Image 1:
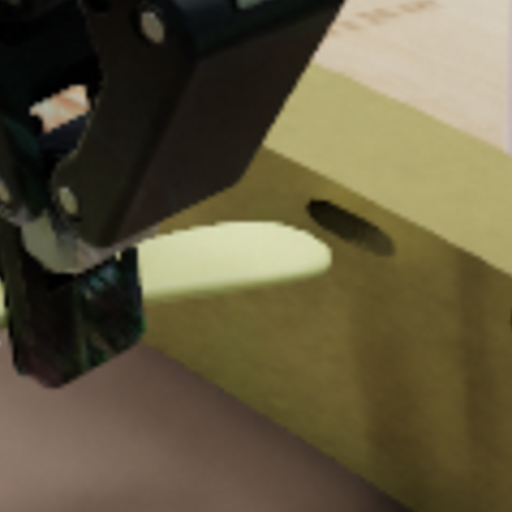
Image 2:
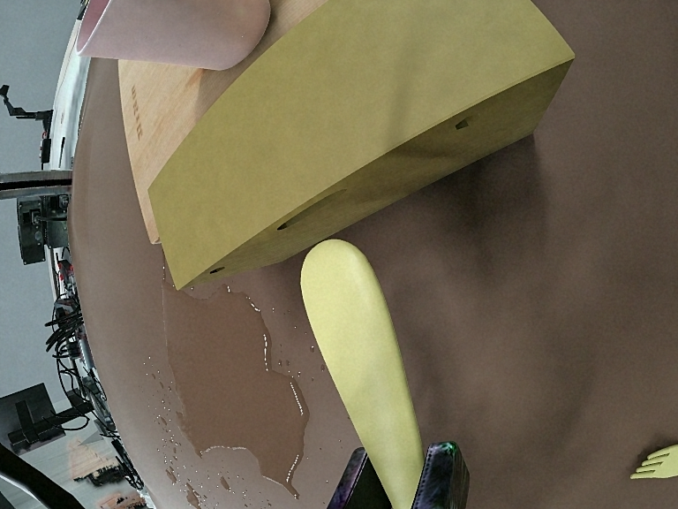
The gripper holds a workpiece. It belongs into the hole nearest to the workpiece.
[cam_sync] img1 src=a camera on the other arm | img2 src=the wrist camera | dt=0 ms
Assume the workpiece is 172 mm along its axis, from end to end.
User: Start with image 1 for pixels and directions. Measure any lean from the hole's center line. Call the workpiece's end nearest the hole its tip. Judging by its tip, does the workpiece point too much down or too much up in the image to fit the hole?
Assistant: down
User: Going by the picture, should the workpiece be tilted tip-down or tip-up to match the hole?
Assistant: tip-up
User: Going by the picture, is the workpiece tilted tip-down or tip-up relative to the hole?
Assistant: tip-down
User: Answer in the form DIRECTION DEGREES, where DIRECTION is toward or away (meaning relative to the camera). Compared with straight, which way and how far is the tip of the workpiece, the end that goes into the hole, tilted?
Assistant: away 6
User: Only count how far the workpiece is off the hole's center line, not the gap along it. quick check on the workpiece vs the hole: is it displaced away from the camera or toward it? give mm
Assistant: away from the camera, 2.7 mm
